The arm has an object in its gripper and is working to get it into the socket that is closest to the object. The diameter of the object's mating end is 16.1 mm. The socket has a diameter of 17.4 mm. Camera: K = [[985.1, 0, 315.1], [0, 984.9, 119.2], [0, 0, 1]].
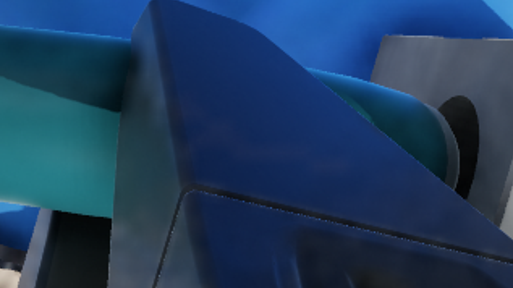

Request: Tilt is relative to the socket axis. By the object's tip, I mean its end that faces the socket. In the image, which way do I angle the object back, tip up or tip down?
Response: Tip down
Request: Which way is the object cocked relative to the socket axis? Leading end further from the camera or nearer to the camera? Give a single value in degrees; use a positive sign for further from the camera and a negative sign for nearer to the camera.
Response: 21
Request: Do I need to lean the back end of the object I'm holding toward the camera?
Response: No.
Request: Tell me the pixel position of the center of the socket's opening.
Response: (438, 173)
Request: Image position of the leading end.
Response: (424, 167)
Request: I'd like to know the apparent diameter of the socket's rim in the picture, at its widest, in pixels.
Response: 162 px
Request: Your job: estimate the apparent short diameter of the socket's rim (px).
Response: 64 px
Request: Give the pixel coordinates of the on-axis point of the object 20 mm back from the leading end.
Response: (271, 148)
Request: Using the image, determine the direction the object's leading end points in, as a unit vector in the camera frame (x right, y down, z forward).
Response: [0.80, 0.12, 0.59]
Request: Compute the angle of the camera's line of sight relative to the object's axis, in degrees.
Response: 47°
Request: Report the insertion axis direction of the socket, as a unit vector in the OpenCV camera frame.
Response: [0.93, 0.27, 0.26]
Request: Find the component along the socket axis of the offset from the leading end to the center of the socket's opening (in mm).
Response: 1.8 mm
